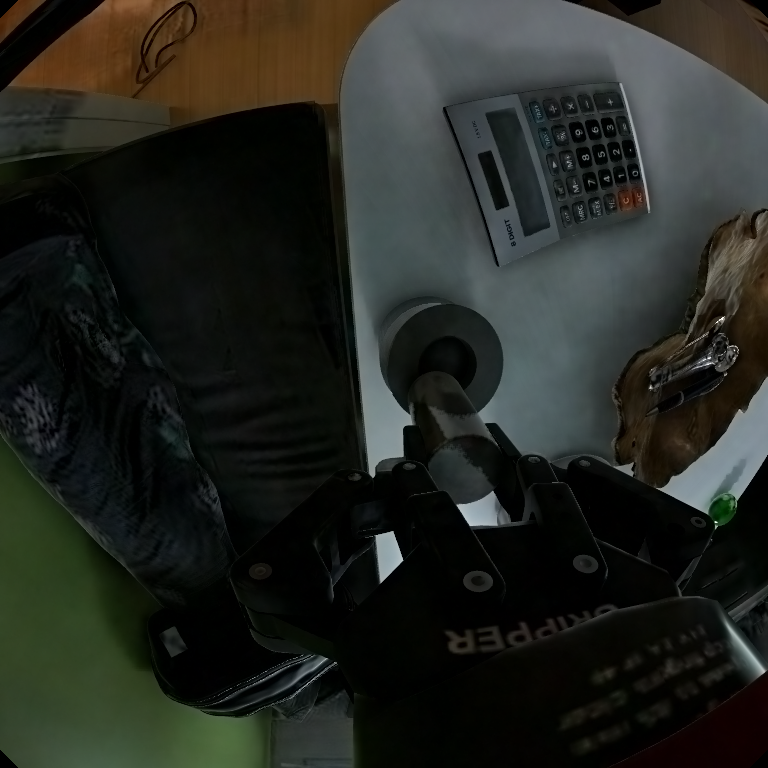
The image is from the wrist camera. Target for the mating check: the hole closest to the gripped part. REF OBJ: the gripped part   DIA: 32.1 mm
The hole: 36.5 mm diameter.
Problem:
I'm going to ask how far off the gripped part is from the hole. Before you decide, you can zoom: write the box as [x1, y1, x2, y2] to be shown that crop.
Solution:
[330, 260, 580, 510]
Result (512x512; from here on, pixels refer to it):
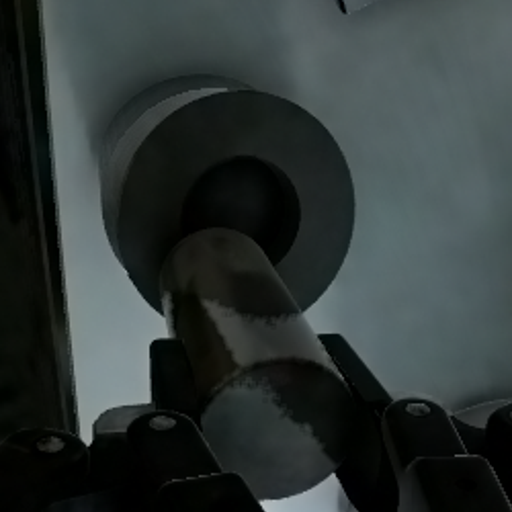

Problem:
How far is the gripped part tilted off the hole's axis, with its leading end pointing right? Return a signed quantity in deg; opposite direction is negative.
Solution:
7

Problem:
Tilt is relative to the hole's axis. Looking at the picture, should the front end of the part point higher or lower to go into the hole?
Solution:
lower

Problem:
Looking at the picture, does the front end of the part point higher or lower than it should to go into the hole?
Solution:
higher

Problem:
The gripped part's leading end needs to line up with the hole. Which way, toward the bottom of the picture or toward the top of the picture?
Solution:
Up

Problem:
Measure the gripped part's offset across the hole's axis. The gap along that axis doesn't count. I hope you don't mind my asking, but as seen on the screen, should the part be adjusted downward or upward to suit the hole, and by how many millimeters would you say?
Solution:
Upward, 17.0 mm
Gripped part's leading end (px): (215, 281)
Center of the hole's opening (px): (242, 218)
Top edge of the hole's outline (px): (244, 155)
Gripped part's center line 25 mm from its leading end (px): (229, 316)
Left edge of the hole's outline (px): (180, 219)
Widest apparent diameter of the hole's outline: 126 px
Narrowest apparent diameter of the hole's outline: 117 px
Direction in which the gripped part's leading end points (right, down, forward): [-0.01, -0.32, 0.95]
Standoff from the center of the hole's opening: 5.3 mm
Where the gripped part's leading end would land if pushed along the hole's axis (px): (210, 276)
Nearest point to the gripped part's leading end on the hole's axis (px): (247, 221)
